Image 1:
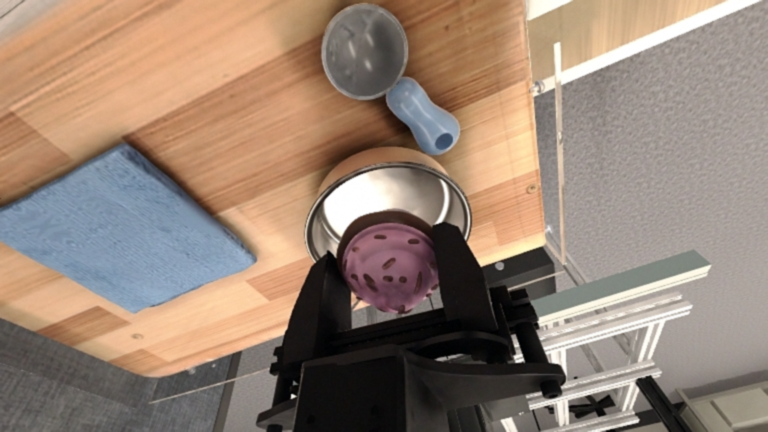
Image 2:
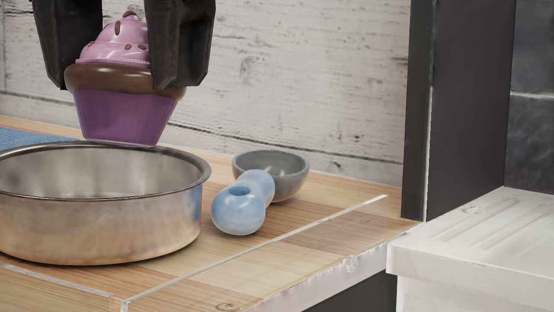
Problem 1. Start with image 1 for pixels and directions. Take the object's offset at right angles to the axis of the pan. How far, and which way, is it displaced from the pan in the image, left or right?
2.3 mm right
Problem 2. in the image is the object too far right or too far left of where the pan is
too far right
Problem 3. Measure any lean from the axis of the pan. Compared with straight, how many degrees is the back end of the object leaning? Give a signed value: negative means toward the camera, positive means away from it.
-15°
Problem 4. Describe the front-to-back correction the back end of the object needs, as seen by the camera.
Leaning away from the camera
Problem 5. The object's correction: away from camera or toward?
Away from the camera.
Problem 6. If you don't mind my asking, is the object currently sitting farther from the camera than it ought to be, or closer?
closer
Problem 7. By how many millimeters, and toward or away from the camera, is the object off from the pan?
11.6 mm toward the camera.
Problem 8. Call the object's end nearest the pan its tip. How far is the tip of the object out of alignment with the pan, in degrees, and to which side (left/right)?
9 degrees, right
